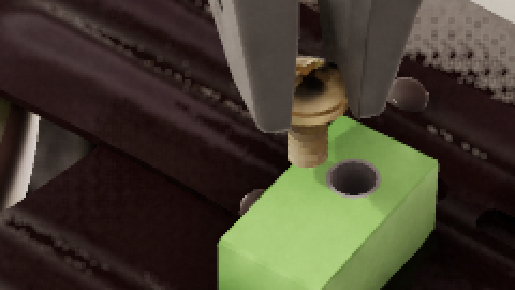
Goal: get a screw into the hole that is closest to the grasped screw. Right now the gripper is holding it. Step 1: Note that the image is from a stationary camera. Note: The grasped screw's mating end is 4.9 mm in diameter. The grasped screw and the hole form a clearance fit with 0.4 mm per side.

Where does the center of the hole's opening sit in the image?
[353, 178]

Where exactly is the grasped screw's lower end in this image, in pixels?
[307, 158]

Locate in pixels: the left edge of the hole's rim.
[329, 178]

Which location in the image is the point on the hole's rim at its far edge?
[353, 161]

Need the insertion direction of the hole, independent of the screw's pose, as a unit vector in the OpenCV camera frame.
[-0.10, 0.77, 0.63]

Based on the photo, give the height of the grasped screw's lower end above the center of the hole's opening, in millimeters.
3 mm

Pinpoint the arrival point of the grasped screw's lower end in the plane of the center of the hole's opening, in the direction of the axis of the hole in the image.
[307, 174]

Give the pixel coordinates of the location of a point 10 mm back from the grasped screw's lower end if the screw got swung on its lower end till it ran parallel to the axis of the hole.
[309, 99]

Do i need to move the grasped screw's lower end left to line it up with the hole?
no

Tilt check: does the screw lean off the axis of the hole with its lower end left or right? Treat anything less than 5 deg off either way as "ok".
ok

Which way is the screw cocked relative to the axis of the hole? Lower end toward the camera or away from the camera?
toward

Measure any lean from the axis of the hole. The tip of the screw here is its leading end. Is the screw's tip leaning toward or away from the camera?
It's leaning toward the camera.
